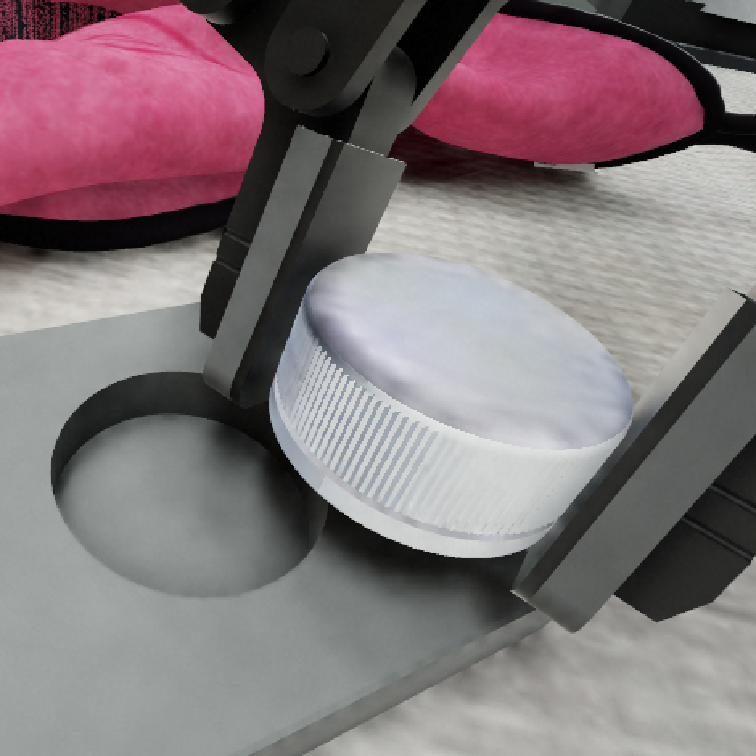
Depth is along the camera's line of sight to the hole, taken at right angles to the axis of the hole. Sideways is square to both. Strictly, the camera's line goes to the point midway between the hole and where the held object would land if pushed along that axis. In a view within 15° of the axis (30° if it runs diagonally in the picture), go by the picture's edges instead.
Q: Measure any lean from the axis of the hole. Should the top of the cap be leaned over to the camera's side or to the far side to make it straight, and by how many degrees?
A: To the camera's side, 4 degrees.
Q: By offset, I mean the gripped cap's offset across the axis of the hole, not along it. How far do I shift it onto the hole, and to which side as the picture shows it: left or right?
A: 26.5 mm to the left
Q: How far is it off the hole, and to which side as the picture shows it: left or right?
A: 26.5 mm to the right
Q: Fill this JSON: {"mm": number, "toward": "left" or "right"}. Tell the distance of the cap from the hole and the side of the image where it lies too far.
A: {"mm": 26.5, "toward": "right"}
